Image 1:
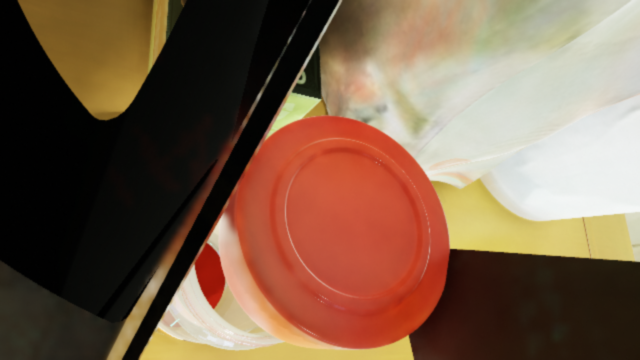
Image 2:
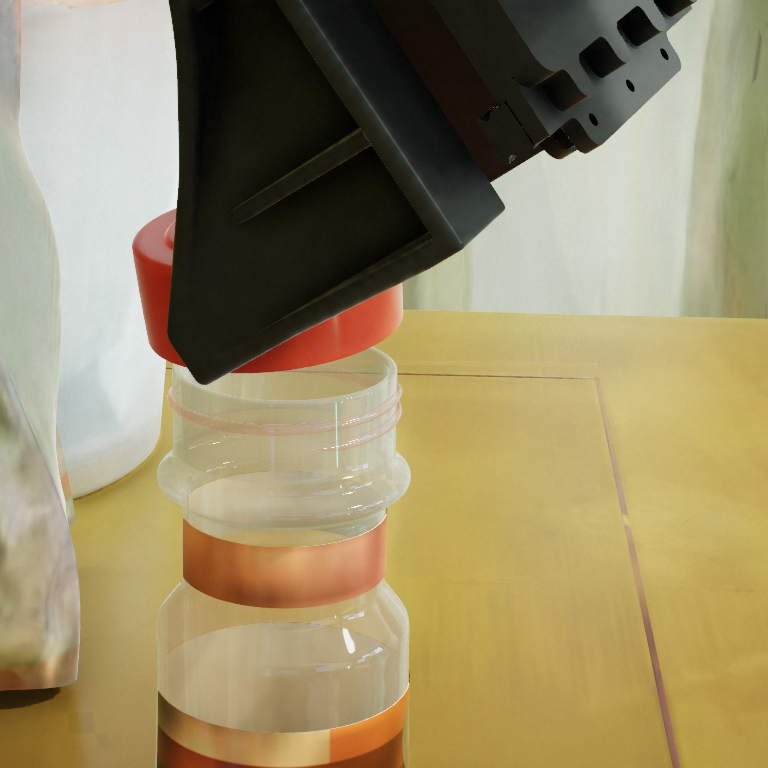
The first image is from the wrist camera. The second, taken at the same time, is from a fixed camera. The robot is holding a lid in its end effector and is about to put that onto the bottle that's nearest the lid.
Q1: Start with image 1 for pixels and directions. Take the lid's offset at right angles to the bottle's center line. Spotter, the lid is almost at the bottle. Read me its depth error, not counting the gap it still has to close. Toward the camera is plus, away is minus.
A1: -9.9 mm
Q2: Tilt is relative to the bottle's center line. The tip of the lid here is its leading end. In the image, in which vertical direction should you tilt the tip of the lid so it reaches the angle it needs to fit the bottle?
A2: Up
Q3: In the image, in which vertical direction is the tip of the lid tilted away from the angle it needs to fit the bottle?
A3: Down
